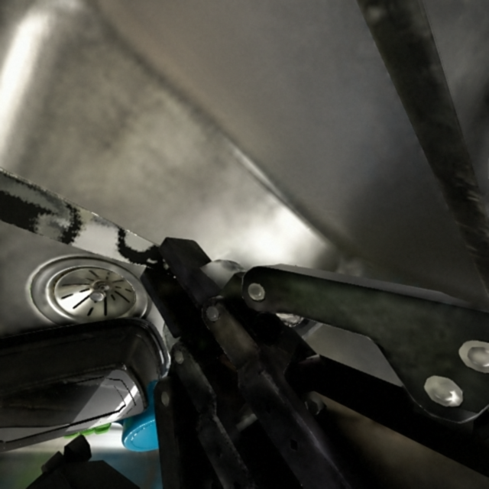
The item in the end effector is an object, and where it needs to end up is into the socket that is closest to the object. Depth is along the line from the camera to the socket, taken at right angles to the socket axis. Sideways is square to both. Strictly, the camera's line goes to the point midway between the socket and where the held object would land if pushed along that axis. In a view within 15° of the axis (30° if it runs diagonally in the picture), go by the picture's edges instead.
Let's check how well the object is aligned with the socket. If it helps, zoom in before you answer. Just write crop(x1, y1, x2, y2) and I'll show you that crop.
crop(250, 260, 350, 360)
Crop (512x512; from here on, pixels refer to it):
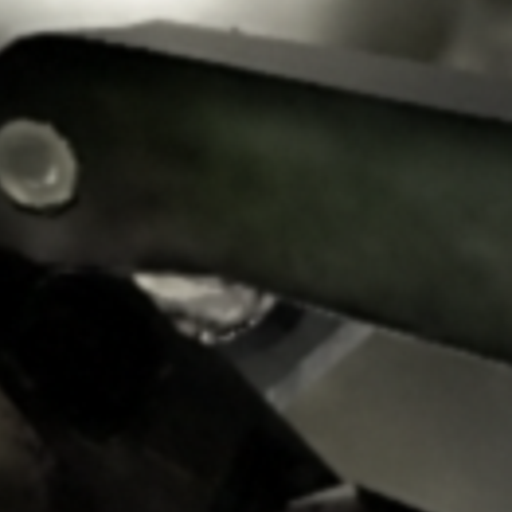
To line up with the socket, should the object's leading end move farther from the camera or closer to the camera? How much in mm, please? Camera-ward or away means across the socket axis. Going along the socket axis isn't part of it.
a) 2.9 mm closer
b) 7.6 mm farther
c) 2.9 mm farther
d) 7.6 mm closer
c
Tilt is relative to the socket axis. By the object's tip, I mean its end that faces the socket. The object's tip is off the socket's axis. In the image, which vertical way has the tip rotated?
Down
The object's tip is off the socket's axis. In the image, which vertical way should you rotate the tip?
Up
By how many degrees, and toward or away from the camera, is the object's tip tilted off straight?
9.9 degrees, toward the camera.
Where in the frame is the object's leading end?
[249, 301]
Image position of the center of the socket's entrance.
[258, 302]
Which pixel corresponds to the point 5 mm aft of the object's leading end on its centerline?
[231, 293]
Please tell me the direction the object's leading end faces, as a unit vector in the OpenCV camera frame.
[0.73, 0.46, 0.51]
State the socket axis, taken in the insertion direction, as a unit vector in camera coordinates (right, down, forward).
[0.56, 0.24, 0.79]
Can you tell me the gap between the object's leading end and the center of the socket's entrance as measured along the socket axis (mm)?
12.2 mm
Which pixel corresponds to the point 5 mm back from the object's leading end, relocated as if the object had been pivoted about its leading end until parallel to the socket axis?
[239, 304]
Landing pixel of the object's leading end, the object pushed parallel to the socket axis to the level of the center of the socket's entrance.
[273, 295]
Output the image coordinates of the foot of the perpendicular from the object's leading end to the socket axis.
[234, 309]
